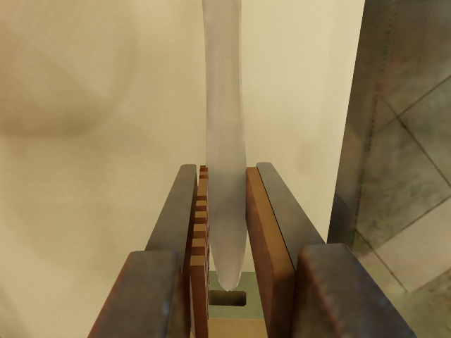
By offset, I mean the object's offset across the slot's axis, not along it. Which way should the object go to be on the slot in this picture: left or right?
left
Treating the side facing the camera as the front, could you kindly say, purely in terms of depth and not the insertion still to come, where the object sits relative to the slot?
In front of it
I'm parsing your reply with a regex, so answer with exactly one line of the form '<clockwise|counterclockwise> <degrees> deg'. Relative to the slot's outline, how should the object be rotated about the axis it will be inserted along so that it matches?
clockwise 7.7 deg
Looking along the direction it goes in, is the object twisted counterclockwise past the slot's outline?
Yes.
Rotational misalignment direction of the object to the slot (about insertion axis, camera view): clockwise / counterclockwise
counterclockwise
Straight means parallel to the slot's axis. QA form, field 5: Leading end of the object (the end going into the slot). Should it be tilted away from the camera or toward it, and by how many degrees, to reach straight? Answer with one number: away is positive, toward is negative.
4.9°
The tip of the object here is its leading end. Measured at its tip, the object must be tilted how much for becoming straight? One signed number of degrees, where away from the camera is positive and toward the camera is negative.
+4.9°
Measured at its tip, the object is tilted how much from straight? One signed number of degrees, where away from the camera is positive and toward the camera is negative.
-4.9°
